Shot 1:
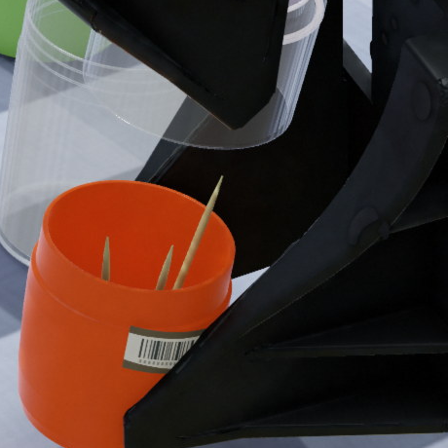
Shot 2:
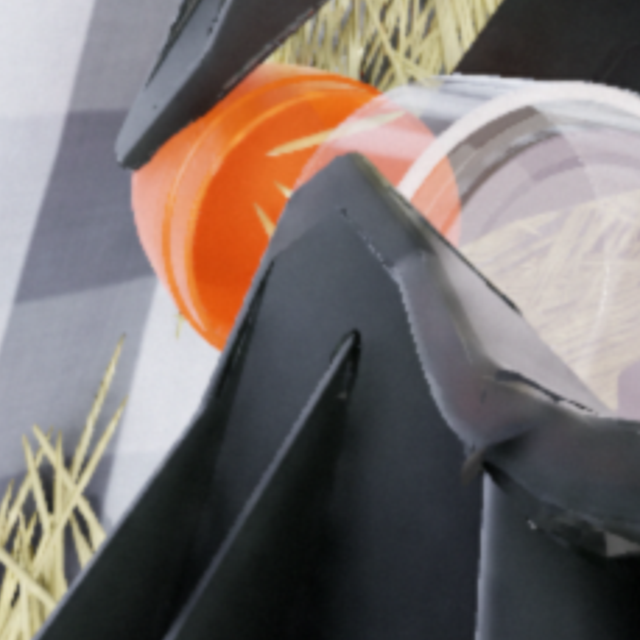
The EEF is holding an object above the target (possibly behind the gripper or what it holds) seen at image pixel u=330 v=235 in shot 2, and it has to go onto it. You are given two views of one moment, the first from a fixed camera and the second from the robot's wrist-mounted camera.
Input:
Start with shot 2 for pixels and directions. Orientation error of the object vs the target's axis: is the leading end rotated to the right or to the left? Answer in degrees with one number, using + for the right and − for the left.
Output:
-1.7
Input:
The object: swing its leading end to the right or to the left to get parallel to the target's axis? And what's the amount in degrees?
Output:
right, 1.7 deg
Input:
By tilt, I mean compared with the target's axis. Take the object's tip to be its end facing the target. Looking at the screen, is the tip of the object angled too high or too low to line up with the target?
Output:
Too low
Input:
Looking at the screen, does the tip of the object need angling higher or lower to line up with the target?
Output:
Higher
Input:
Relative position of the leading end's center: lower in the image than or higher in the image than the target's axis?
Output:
higher
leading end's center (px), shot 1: (187, 91)
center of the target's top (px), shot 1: (139, 234)
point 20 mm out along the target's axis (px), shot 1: (153, 161)
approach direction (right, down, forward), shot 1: [-0.13, 0.83, 0.54]
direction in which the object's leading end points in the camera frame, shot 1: [-0.20, 0.84, 0.51]
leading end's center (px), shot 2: (450, 267)
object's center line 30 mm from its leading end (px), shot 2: (579, 321)
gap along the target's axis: 38 mm
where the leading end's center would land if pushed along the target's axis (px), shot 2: (346, 204)
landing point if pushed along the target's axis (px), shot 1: (159, 231)
